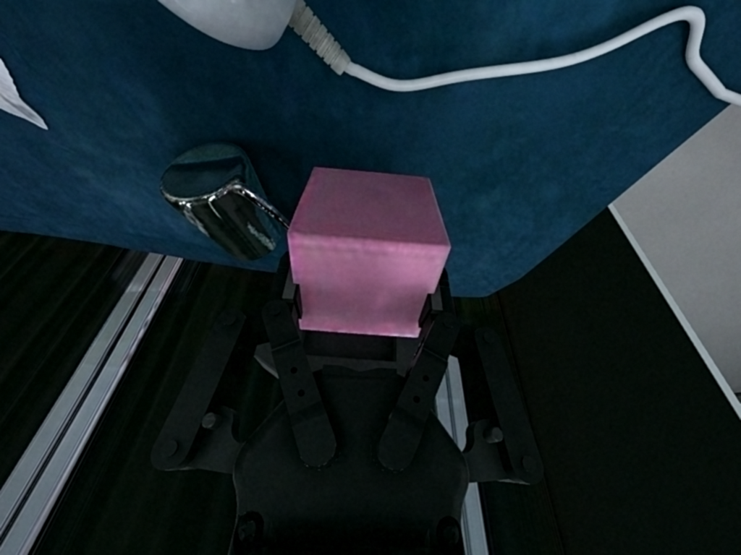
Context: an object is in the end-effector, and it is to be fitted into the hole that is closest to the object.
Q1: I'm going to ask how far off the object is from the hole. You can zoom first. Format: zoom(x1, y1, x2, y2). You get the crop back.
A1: zoom(210, 150, 480, 420)
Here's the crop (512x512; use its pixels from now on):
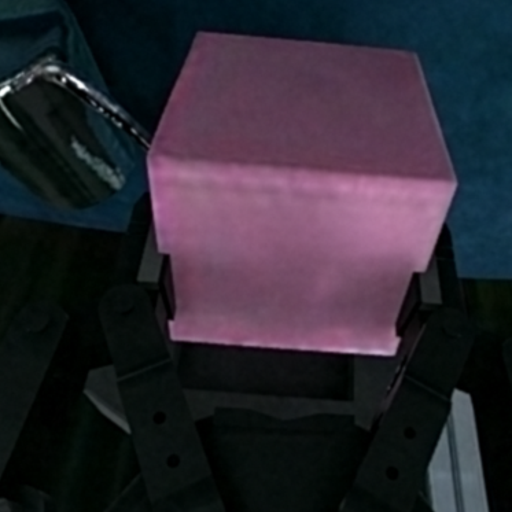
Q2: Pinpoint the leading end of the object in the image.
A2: (288, 268)
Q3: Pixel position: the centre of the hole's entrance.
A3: (269, 311)
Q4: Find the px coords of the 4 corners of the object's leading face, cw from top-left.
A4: (203, 199), (376, 214), (395, 356), (170, 341)
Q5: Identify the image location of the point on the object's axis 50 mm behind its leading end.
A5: (301, 152)
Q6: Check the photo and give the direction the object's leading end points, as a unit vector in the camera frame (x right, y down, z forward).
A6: [-0.10, 0.72, 0.69]
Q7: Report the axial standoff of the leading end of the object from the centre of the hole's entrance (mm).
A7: 35.5 mm
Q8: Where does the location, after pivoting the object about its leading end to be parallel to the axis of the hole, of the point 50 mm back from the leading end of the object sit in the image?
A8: (299, 178)
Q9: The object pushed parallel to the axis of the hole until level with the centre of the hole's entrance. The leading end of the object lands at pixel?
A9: (282, 312)
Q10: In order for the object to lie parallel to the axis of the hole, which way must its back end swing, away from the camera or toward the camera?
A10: Toward
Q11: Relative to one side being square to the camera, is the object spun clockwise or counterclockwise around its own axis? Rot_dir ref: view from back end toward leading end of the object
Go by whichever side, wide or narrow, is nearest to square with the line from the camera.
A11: Counterclockwise
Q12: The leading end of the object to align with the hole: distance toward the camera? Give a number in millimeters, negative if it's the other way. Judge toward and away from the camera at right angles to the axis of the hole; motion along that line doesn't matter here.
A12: 0.5
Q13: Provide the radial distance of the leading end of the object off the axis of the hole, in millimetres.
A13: 5.5 mm
